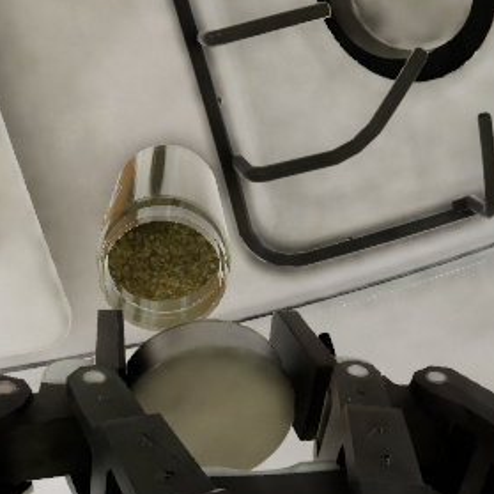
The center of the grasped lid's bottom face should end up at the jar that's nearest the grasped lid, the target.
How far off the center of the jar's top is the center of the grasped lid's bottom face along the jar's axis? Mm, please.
34.3 mm

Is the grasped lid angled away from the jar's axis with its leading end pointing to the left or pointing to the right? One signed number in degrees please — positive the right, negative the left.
-6

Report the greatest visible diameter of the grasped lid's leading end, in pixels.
169 px

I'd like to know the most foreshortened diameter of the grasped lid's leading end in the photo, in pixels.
134 px

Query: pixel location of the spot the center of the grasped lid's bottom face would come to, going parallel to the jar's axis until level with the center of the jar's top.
(199, 327)

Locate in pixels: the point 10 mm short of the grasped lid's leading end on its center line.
(207, 413)

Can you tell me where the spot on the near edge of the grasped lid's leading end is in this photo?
(204, 317)

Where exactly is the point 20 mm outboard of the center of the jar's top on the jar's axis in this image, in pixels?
(160, 308)

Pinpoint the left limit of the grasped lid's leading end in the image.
(117, 395)

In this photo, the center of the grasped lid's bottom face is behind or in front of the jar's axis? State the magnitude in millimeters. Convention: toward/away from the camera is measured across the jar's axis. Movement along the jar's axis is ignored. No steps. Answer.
behind, 18.3 mm

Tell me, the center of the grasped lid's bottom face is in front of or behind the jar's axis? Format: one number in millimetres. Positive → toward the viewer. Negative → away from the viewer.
-18.3

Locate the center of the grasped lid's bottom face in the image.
(202, 391)

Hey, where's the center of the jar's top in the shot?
(162, 276)

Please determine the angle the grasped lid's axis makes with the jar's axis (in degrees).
6°
